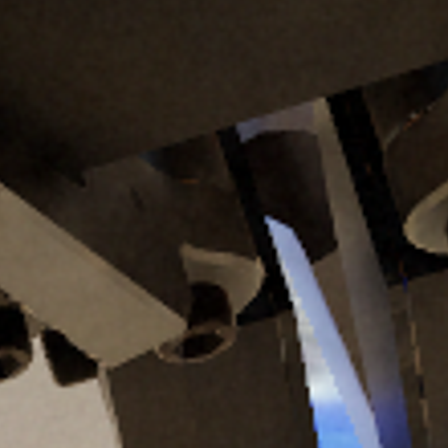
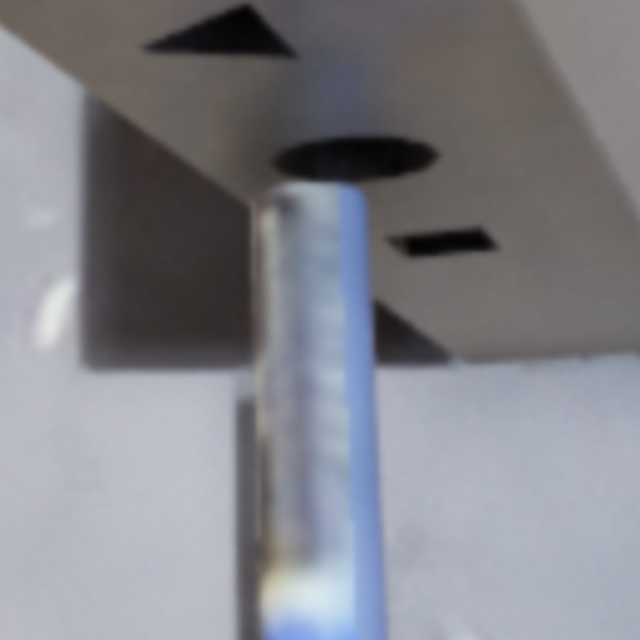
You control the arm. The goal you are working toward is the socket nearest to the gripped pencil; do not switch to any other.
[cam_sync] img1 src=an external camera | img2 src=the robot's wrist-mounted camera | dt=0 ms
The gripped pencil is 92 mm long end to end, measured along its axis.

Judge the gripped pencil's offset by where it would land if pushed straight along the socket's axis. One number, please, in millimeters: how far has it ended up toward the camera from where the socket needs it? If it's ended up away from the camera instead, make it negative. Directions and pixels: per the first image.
-3 mm
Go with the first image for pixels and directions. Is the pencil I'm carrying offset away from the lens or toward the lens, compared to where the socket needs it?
It's offset away from the lens.
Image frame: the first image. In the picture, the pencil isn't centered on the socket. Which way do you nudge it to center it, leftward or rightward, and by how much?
Rightward, 4 mm
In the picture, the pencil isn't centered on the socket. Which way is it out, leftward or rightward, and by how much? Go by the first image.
Leftward, 4 mm
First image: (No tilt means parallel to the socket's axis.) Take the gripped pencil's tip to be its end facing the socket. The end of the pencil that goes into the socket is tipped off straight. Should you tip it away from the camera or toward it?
toward
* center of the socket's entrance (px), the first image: (278, 202)
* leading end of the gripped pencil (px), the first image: (247, 267)
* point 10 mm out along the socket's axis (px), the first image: (308, 273)
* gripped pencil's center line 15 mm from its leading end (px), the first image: (286, 360)
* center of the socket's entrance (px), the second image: (354, 160)
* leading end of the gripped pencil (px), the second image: (309, 201)
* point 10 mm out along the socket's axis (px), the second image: (362, 300)
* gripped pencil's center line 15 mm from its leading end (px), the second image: (316, 409)
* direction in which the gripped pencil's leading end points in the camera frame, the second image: [-0.01, -0.87, 0.49]
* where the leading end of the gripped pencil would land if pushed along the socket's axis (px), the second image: (308, 173)
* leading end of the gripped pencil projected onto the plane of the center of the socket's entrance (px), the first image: (241, 252)
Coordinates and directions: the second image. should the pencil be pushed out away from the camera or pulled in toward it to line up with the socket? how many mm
pulled in toward the camera, 3 mm
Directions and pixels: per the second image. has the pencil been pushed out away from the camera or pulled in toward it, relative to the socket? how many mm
pushed out away from the camera, 3 mm
